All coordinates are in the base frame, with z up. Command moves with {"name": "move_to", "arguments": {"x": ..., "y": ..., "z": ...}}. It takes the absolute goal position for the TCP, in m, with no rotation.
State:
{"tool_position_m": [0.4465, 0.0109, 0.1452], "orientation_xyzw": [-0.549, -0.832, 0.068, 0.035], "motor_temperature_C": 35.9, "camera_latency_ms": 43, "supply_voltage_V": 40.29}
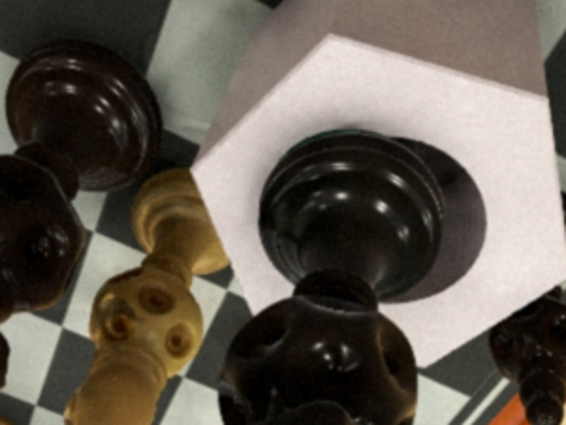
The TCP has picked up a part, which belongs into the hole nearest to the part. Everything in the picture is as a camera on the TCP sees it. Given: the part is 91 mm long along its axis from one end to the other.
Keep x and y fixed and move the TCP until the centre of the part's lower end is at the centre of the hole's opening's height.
{"name": "move_to", "arguments": {"x": 0.4465, "y": 0.0109, "z": 0.1437}}

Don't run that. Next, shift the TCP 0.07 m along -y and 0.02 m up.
{"name": "move_to", "arguments": {"x": 0.4465, "y": -0.0591, "z": 0.1652}}
